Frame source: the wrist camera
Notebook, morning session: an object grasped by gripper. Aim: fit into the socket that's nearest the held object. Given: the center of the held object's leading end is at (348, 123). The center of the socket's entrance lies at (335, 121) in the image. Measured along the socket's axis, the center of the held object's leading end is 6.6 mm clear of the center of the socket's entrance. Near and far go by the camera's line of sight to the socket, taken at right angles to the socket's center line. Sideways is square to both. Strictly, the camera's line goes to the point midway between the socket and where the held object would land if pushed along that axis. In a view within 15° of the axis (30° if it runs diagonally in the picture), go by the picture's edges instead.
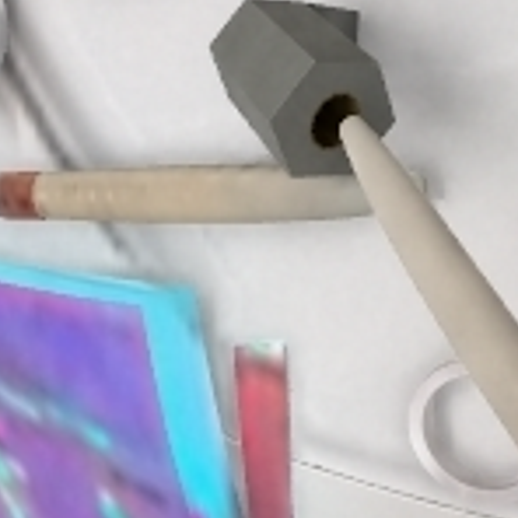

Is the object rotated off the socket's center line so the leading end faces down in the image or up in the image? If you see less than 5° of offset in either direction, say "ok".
up
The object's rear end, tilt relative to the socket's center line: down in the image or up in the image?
down
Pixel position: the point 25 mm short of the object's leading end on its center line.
(388, 186)
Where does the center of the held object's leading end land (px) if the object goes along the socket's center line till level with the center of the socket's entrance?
(337, 113)
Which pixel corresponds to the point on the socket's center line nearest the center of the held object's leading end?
(345, 132)
